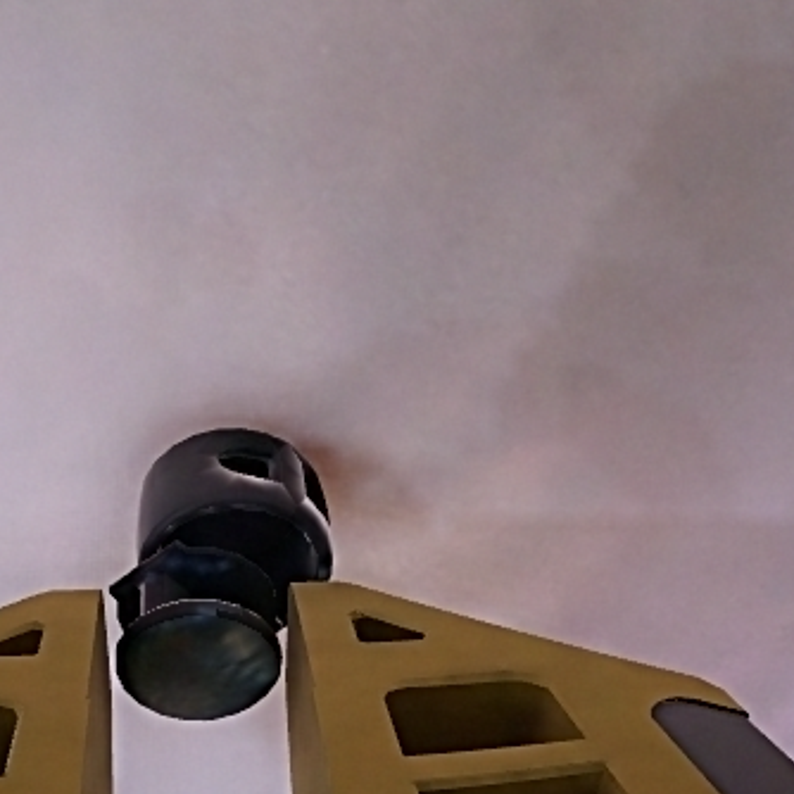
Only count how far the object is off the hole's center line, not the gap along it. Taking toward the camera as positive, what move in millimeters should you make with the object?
2.3 mm
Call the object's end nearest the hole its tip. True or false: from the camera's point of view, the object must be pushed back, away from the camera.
False
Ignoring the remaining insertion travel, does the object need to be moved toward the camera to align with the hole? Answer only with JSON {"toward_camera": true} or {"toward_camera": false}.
{"toward_camera": true}
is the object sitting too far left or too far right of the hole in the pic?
too far left
